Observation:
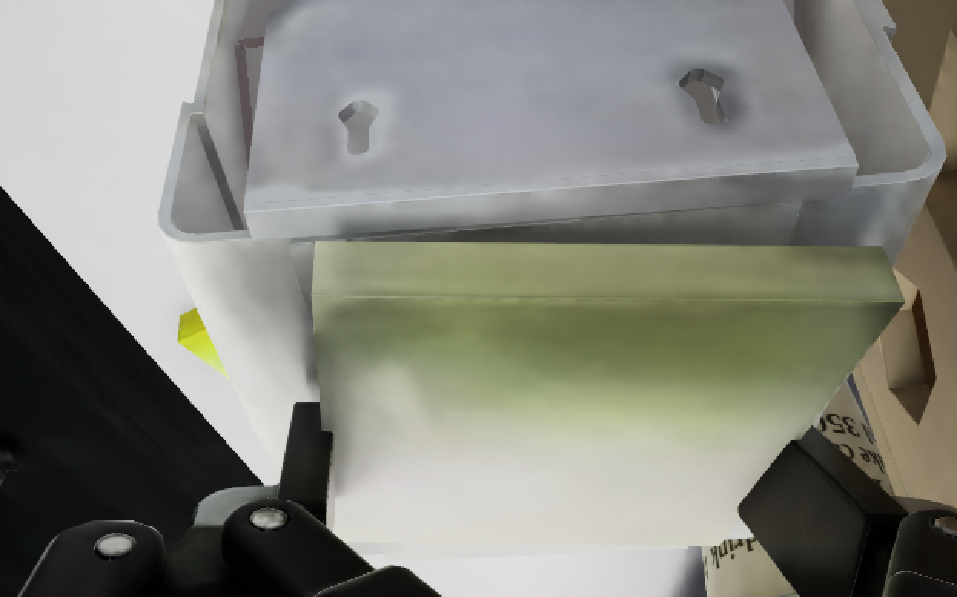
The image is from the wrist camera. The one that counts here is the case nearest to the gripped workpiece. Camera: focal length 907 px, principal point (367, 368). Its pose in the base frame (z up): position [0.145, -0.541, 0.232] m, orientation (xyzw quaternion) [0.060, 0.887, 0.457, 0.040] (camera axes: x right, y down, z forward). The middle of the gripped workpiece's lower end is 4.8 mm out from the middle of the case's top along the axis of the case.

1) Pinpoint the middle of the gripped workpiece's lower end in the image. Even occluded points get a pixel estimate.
(551, 397)
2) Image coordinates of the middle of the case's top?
(550, 425)
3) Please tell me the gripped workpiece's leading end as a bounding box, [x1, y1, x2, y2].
[312, 240, 883, 502]
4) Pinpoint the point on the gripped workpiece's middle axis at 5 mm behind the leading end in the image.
(554, 422)
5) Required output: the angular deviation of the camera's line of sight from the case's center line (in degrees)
59
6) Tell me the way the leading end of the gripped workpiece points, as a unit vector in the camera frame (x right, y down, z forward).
[0.02, -0.82, 0.58]
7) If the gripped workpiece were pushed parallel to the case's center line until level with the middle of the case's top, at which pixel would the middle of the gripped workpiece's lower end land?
(548, 374)
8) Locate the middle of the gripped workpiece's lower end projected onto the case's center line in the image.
(552, 447)
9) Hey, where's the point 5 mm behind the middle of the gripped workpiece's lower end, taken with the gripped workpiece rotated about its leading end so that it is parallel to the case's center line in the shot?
(554, 422)
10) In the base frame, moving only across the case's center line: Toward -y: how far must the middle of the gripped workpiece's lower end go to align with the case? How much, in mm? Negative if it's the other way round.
-17
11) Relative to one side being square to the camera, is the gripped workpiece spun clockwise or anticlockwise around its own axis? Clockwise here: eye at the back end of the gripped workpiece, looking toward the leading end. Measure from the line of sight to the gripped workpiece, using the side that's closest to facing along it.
Clockwise
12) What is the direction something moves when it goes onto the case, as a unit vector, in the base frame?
[0.00, 0.00, -1.00]
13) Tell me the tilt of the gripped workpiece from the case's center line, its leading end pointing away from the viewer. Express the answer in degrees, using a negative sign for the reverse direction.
0
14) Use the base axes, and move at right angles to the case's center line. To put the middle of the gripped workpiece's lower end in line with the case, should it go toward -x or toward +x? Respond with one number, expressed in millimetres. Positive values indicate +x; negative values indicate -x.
-1
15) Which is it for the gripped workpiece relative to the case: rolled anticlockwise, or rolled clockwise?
Clockwise
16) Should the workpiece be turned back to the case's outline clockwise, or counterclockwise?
counterclockwise
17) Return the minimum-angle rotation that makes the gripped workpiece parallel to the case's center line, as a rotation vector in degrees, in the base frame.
[0, 0, 0]
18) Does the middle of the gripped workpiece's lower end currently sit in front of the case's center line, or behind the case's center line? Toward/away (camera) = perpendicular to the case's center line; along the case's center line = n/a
In front
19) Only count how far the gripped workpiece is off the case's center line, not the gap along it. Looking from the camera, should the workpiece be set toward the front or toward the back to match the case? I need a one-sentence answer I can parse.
It should be set toward the back.
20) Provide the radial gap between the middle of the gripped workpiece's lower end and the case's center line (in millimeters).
17
